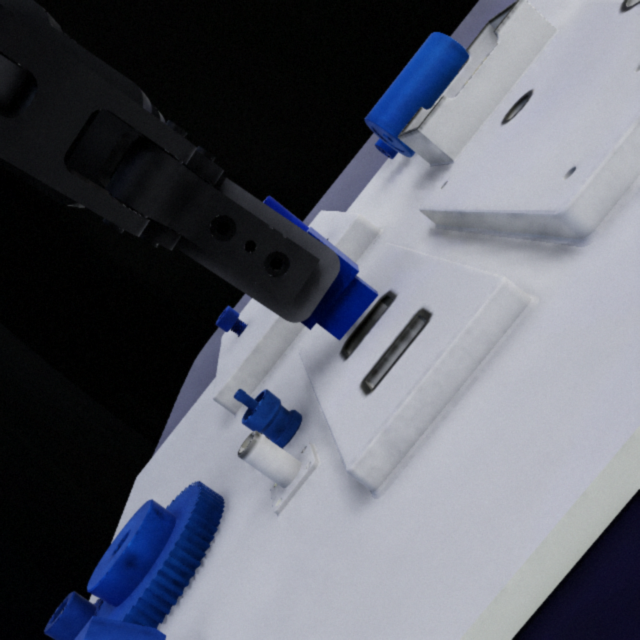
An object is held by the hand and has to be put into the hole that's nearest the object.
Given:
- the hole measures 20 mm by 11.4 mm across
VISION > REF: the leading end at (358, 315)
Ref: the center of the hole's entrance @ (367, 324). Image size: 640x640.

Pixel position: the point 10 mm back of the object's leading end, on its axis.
(330, 293)
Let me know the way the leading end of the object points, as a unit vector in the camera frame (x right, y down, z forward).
[0.78, 0.62, 0.11]
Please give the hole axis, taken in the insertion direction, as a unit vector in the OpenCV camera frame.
[0.78, 0.60, 0.19]
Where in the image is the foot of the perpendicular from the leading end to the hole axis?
(357, 316)
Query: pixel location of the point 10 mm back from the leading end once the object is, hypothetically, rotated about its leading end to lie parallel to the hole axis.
(331, 293)
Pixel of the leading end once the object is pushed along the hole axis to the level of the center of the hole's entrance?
(368, 323)
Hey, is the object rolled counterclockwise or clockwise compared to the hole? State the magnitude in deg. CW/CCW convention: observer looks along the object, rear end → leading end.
clockwise, 8.1 degrees
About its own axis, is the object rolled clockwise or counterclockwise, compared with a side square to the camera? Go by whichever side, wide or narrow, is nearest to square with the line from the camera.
clockwise
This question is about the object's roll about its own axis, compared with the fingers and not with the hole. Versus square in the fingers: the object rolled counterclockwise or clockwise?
clockwise
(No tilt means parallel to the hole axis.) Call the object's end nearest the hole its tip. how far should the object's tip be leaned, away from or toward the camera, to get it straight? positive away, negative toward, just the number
+4.1°
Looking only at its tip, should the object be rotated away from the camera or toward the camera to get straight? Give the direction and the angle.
Away from the camera, 4.1°
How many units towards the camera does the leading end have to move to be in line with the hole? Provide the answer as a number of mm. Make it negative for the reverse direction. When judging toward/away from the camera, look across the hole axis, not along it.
-0.7
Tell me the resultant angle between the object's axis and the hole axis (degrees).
4.1 degrees
